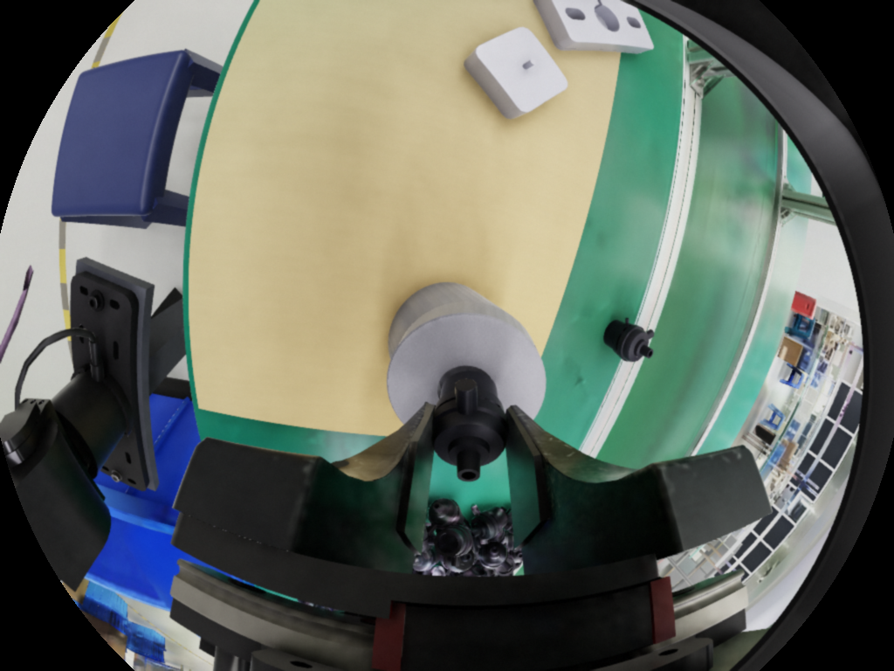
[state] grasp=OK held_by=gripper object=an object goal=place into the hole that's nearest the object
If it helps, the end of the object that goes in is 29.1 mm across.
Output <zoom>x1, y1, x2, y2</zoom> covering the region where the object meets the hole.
<zoom>390, 340, 560, 510</zoom>
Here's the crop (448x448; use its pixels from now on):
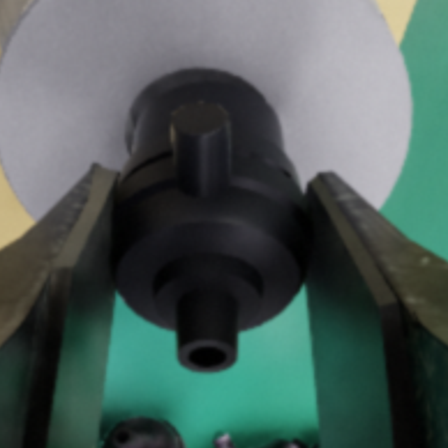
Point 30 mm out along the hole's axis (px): [196, 225]
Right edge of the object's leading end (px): [282, 140]
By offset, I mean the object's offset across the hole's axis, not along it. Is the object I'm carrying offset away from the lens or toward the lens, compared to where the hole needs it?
It's offset toward the lens.
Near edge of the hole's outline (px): [202, 67]
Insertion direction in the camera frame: [0.07, -0.35, 0.93]
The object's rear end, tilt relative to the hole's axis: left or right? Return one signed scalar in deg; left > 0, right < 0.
-1
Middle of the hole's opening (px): [200, 135]
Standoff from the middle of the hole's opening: 4.8 mm
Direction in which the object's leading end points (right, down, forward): [0.06, -0.50, 0.86]
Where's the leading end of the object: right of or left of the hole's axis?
Right
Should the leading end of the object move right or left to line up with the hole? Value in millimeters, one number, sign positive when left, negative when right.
1.7
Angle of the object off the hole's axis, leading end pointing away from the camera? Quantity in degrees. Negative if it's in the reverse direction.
-10
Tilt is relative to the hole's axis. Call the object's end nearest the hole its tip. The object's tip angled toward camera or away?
toward
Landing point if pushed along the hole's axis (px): [209, 127]
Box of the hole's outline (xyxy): [124, 67, 276, 197]
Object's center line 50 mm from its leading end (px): [207, 355]
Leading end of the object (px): [208, 139]
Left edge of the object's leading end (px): [134, 138]
